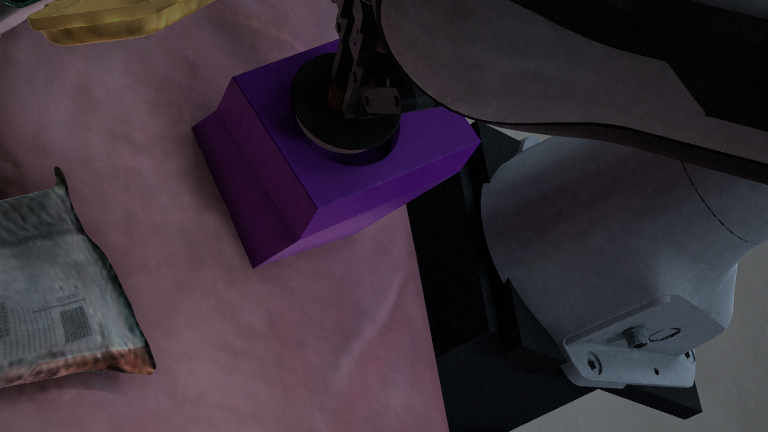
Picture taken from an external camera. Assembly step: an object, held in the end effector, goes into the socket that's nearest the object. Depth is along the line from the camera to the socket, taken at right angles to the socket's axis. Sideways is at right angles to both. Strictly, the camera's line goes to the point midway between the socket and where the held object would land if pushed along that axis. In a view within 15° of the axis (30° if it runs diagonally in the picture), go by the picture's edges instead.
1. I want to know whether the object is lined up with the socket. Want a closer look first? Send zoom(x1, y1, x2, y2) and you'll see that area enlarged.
zoom(210, 0, 460, 250)
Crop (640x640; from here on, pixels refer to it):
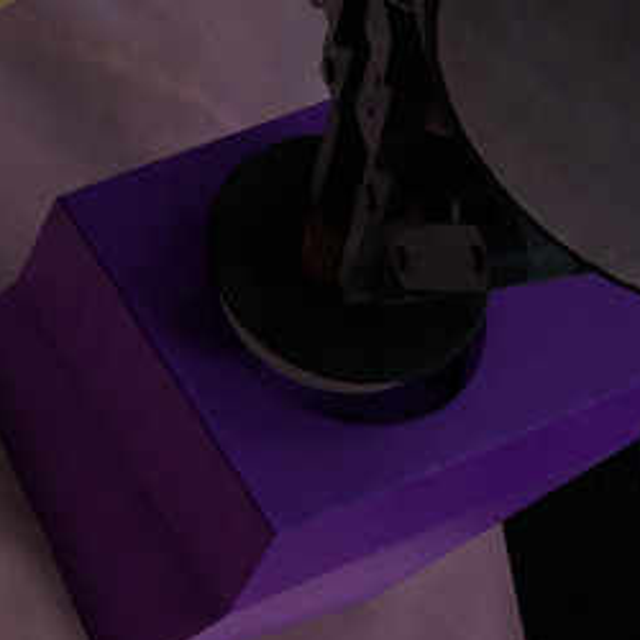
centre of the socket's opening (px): [348, 298]
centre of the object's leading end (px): [334, 290]
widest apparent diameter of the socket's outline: 293 px
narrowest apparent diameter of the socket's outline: 230 px
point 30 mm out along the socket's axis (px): [394, 220]
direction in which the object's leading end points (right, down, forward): [-0.27, 0.48, 0.84]
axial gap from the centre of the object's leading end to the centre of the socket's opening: 3.6 mm
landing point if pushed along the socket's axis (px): [328, 300]

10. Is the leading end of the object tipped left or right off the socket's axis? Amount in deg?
3 degrees right

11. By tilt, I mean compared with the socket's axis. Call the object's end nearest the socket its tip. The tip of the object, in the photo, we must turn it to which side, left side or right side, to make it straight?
left

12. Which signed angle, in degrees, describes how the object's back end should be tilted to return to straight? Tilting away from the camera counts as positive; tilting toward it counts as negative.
+2°

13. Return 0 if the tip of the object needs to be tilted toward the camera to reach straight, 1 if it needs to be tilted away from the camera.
0

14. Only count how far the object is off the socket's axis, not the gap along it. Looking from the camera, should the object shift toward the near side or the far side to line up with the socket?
Far side
